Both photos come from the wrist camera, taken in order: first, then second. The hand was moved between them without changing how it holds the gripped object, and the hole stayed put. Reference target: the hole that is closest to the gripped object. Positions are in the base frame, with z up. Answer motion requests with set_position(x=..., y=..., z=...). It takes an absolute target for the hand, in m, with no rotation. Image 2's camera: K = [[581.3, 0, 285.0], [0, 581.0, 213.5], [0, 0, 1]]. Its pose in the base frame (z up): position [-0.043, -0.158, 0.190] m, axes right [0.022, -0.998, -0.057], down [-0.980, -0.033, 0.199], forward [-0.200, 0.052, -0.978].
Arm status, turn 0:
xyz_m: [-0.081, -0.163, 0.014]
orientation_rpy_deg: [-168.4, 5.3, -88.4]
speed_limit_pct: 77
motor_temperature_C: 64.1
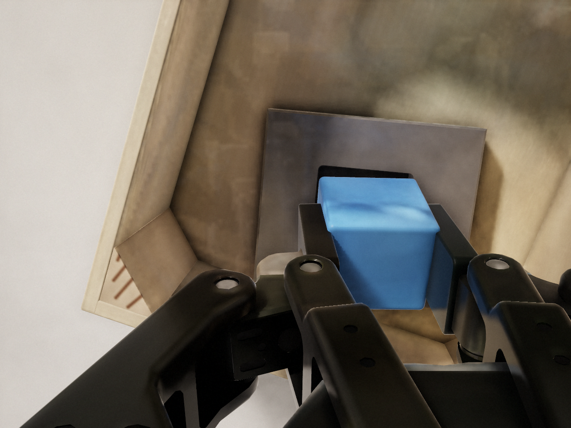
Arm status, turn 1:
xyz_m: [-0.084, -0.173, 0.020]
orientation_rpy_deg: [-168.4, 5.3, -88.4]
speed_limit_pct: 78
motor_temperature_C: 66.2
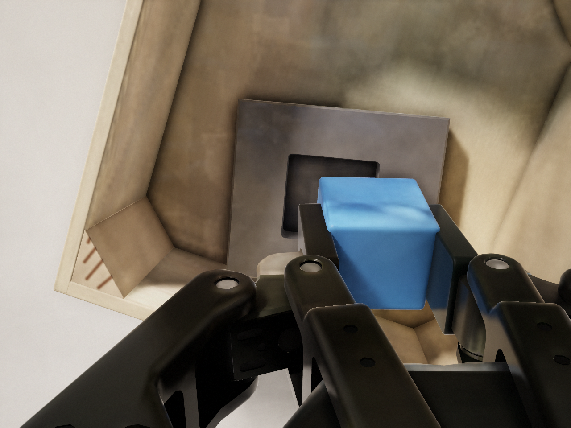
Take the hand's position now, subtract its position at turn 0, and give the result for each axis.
[-0.003, -0.010, 0.006]

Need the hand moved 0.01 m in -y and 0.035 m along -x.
set_position(x=-0.119, y=-0.183, z=0.020)
